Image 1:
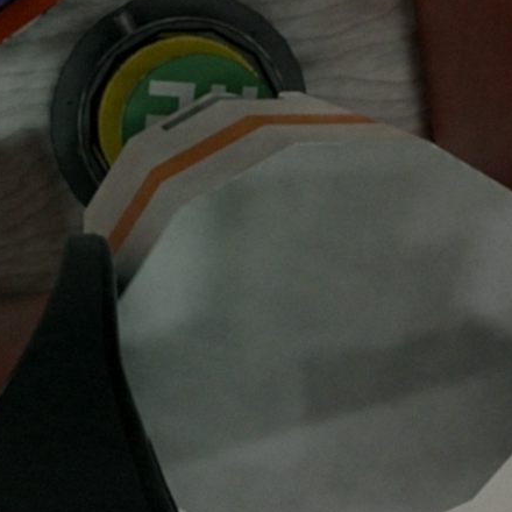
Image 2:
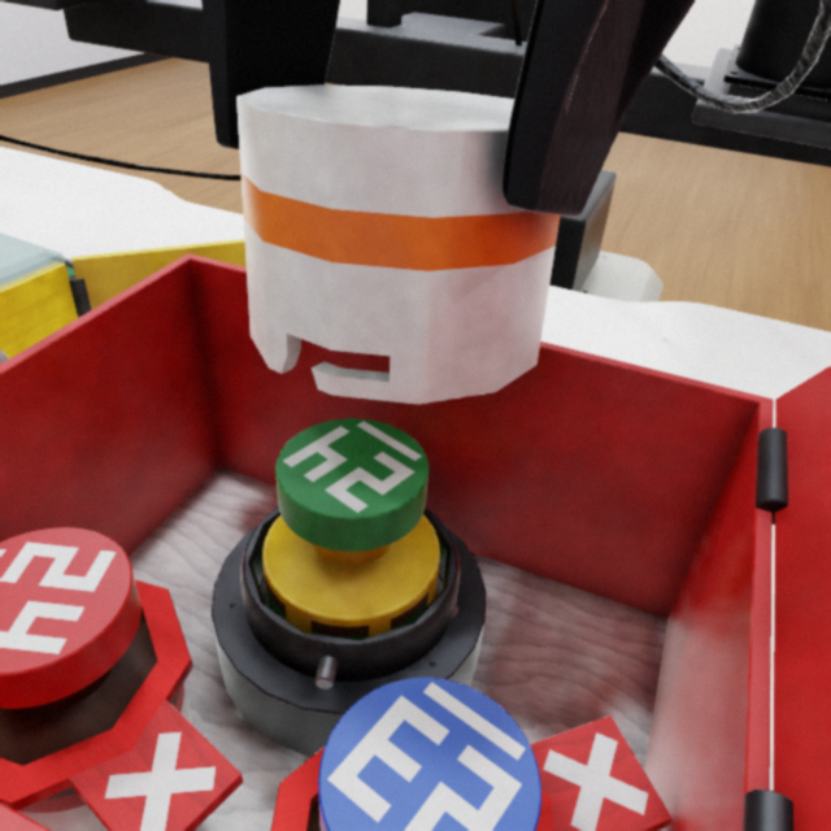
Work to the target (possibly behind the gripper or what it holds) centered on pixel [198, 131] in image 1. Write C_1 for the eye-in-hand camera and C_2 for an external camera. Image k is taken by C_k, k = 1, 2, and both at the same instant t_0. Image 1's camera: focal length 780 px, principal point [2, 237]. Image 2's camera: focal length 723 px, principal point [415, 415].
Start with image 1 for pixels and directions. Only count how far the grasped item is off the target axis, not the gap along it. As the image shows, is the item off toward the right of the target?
Yes

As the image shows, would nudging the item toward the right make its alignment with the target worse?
Yes

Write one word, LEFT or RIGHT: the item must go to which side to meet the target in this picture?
LEFT

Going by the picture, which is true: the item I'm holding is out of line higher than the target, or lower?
lower

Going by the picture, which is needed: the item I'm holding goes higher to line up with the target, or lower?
higher

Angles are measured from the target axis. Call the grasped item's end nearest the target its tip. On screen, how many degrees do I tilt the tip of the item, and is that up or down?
6°, down

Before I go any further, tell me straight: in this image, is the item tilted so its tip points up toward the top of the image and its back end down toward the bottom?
Yes

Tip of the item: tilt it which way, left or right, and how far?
4° to the right

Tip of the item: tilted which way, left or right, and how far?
4° to the left
